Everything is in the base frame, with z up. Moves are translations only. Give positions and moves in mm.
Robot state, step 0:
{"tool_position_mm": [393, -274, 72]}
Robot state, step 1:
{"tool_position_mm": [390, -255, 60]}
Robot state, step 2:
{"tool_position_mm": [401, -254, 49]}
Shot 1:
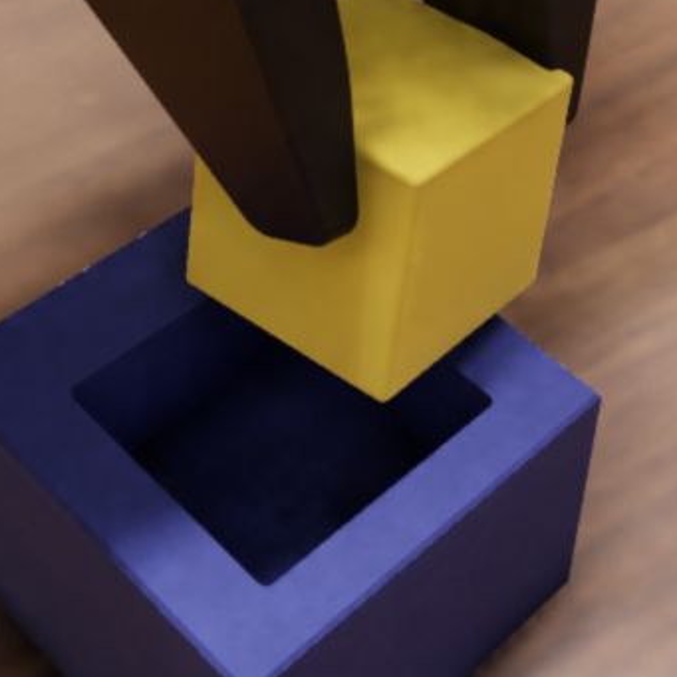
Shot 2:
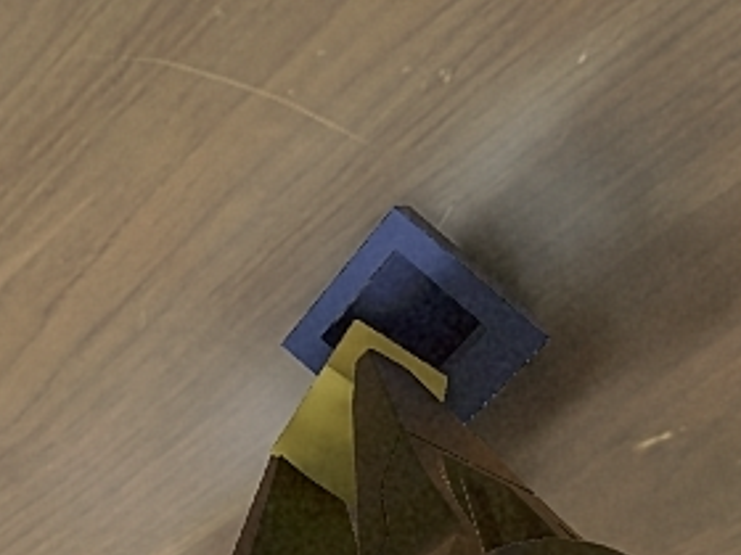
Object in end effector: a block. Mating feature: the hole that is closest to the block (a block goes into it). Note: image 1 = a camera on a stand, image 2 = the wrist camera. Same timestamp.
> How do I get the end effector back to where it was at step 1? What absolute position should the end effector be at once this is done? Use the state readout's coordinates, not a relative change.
[390, -255, 60]
